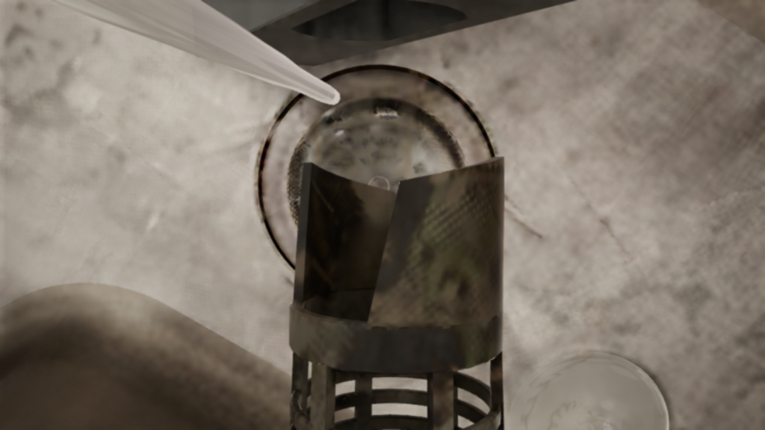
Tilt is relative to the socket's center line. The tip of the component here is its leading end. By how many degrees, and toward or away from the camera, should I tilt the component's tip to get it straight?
9 degrees, toward the camera.

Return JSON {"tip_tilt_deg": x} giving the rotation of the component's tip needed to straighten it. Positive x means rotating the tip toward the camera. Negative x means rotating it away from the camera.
{"tip_tilt_deg": 9}

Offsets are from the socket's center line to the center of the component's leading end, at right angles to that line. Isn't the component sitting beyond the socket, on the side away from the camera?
No

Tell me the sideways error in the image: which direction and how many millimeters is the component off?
Right, 5.1 mm
